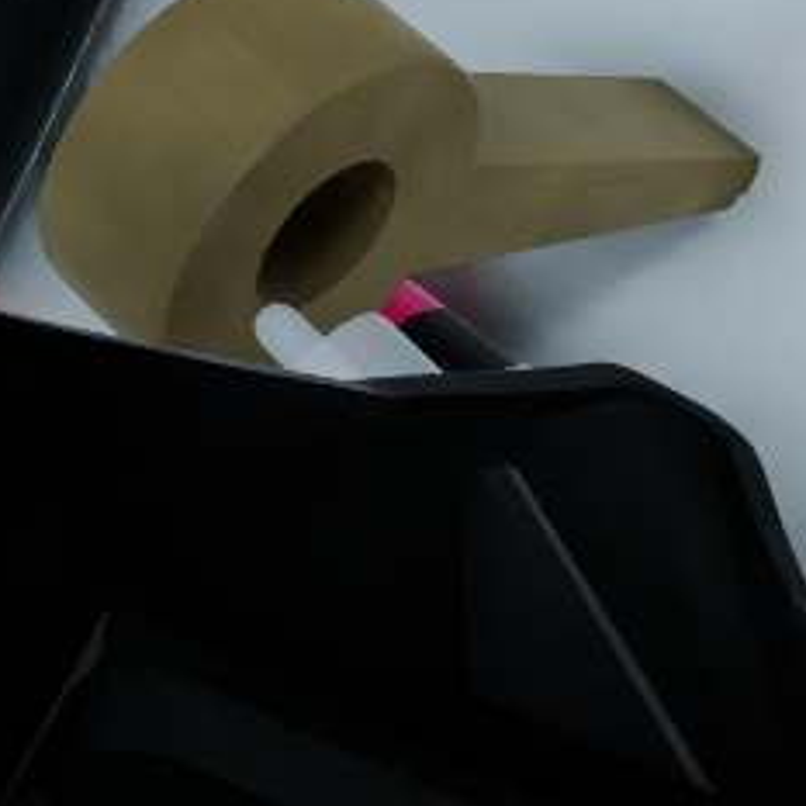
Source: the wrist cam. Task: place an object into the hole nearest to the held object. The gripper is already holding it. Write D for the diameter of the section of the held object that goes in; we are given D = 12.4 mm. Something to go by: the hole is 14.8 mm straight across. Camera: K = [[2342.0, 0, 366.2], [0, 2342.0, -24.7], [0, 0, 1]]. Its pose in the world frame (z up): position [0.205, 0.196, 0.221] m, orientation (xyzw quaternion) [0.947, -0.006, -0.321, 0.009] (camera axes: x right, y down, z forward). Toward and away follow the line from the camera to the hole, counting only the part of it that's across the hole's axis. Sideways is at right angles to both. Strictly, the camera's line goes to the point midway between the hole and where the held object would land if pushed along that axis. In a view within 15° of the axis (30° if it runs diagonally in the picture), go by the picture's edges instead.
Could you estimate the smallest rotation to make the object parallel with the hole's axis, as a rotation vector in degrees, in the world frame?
[-2, -2, 3]
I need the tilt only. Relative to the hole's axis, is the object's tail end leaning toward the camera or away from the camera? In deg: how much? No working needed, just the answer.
away, 3.8 degrees
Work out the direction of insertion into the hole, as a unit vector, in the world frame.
[-0.83, 0.55, 0.00]
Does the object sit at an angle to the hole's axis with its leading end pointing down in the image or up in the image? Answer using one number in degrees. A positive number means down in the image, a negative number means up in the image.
-0.9
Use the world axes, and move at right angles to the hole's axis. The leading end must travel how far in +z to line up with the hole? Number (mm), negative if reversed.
-4
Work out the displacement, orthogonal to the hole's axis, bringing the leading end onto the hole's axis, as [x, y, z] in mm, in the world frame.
[3.6, 5.5, -4.3]
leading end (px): [262, 311]
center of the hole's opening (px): [327, 236]
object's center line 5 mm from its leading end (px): [304, 353]
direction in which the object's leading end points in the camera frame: [-0.68, -0.58, 0.45]
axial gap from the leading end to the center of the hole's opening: 0 mm
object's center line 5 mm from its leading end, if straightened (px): [303, 351]
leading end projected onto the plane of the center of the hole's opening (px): [259, 308]
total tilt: 3.9 degrees
